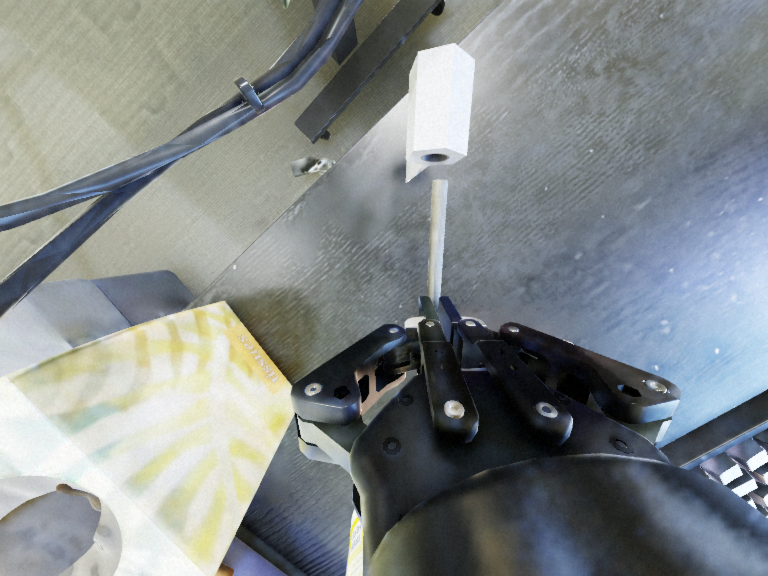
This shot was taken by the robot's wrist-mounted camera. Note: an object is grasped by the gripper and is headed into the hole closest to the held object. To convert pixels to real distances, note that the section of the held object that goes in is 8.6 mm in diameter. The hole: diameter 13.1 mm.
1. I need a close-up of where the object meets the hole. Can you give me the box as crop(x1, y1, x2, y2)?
crop(380, 130, 510, 260)
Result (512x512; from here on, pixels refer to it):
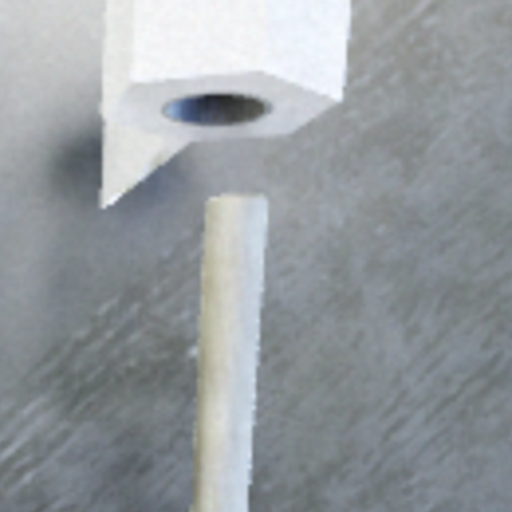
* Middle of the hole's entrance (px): (216, 110)
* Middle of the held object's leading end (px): (236, 196)
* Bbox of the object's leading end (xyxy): [205, 195, 267, 198]
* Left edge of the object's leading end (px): (205, 197)
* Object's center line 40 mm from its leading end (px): (220, 475)
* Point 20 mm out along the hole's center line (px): (206, 264)
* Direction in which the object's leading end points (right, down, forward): [-0.01, -0.94, -0.35]
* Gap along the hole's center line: 10 mm
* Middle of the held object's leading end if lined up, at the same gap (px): (211, 189)
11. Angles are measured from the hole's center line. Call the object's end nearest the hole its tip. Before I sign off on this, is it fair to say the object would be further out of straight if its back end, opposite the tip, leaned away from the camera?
Yes
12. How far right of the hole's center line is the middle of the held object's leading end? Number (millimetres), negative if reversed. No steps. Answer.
+4
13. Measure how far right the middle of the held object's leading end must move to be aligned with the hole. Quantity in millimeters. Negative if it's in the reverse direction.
-4
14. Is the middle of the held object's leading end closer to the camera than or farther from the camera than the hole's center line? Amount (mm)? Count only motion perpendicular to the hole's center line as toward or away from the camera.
Farther, 5 mm
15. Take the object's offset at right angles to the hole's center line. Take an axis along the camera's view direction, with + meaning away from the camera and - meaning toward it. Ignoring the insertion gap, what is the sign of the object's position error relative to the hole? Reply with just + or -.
+
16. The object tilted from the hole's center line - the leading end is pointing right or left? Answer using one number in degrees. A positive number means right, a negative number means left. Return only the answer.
-1
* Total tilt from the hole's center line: 10°
